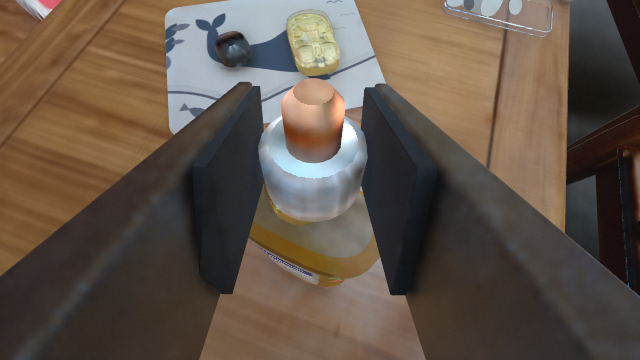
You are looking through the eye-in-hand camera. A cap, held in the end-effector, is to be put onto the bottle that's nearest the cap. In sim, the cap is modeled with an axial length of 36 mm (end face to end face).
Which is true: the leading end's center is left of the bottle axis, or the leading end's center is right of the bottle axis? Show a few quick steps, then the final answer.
Leading end at [313, 179], bottle at [298, 179]
Gap along the axis ≈ 5.9 mm
Pushed straight on, it lands at [313, 185]
Its miss has a component of 14.1 px right
Scale that way ≈ 2.85 px/mm
Offset = 14.1 / 2.85 = 4.9 mm
Final answer: right
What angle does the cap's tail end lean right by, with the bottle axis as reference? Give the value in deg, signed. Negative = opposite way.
1
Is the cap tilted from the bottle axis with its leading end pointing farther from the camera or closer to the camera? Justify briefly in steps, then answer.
If it were straight, the cap would be seen about 22° from end-on
It's seen about 34° from end-on
Its tail end leans 34 - 22 = 12° farther from the camera, so its leading end points closer to the camera
Final answer: closer
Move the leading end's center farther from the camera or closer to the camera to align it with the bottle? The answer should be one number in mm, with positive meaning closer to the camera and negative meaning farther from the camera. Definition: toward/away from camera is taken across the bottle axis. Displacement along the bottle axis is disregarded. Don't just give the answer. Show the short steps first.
Leading end at [313, 179], bottle at [298, 179]
Gap along the axis ≈ 5.9 mm
Pushed straight on, it lands at [313, 185]
Its miss has a component of 6.7 px closer to the camera
Scale that way ≈ 2.66 px/mm
Offset = 6.7 / 2.66 = 2.5 mm
Final answer: -2.5
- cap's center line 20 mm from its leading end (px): [313, 138]
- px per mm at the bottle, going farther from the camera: 2.6
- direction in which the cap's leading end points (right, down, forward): [-0.02, 0.56, 0.83]
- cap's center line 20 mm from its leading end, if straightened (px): [313, 151]
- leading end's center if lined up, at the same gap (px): [298, 173]
